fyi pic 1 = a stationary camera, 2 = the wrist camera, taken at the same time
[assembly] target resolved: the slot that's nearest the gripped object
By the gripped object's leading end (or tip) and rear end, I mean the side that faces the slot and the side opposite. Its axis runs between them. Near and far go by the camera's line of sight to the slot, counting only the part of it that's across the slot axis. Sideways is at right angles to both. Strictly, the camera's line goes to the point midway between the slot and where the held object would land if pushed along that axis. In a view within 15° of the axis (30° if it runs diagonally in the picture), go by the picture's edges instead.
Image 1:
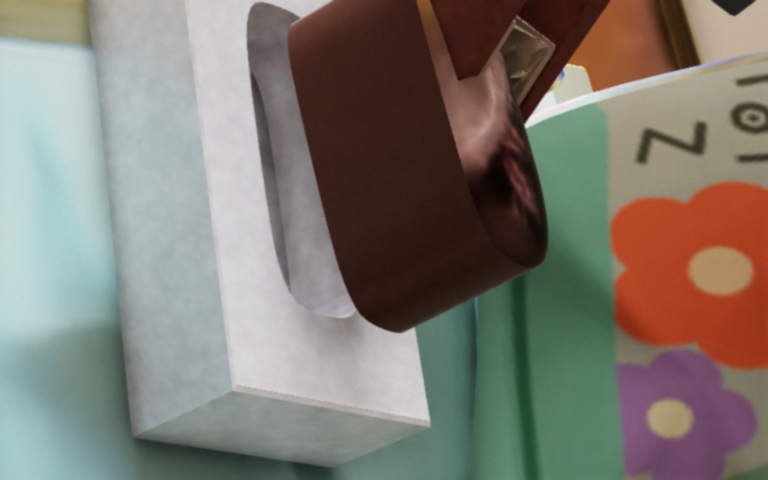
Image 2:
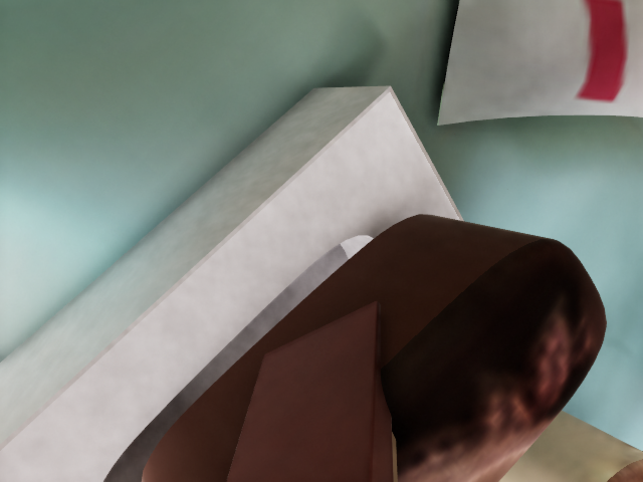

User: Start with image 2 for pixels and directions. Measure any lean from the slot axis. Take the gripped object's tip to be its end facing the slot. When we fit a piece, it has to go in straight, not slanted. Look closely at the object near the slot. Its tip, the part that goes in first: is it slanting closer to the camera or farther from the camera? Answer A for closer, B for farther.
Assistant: B
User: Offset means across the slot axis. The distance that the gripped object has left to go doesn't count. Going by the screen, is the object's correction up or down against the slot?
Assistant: The correction is down on the screen.
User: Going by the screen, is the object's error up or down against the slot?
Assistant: The error is up on the screen.
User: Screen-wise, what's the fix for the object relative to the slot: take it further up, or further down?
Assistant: Take it further down on the screen.
